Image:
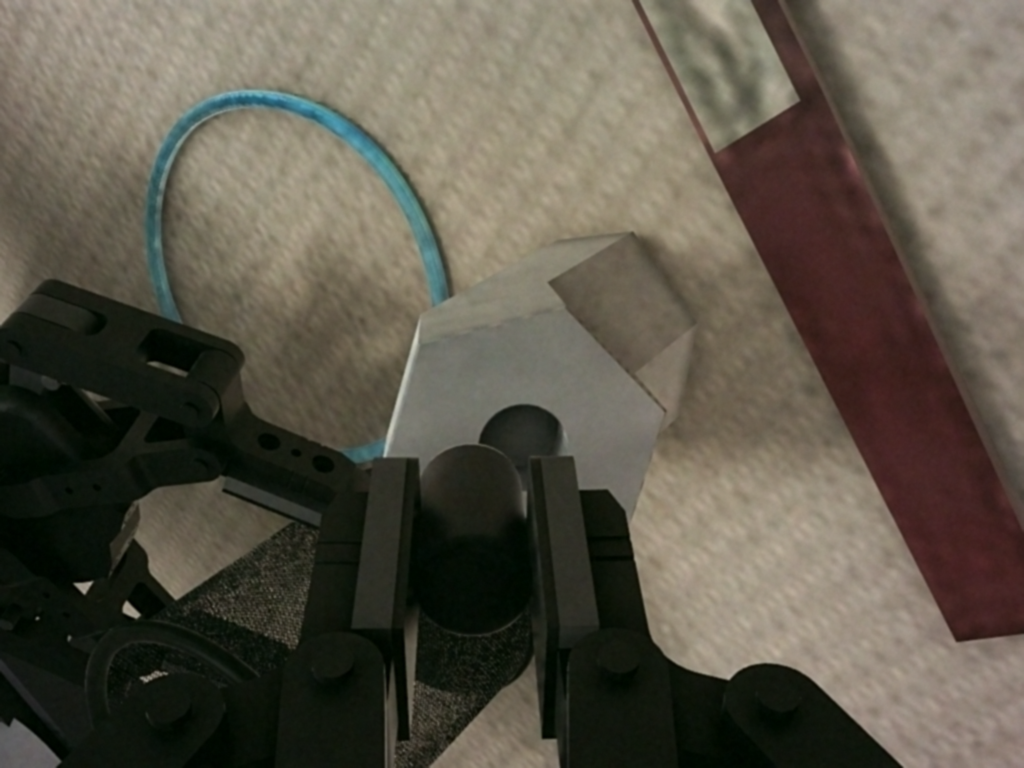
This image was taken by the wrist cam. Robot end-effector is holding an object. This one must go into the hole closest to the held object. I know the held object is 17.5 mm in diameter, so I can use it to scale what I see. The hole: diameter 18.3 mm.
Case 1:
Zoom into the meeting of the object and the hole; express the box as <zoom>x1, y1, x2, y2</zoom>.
<zoom>340, 330, 650, 640</zoom>
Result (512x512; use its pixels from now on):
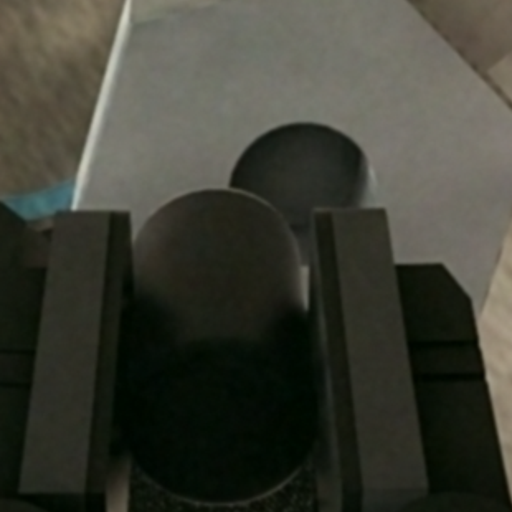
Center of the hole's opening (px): [302, 195]
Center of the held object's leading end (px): [214, 256]
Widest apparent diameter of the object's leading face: 168 px
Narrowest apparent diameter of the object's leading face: 146 px
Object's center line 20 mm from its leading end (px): [219, 361]
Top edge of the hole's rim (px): [302, 122]
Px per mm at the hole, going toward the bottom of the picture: 7.9
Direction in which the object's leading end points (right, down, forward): [-0.05, -0.41, 0.91]
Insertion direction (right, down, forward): [-0.06, -0.20, 0.98]
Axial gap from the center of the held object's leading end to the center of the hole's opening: 35.5 mm
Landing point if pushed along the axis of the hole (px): [206, 172]
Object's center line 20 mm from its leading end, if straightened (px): [220, 318]
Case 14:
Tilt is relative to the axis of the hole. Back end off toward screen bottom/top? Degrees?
Toward screen bottom, 13°
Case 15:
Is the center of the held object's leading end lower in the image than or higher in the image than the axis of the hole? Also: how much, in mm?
3.0 mm higher
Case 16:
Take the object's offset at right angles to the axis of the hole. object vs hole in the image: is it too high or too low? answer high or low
high
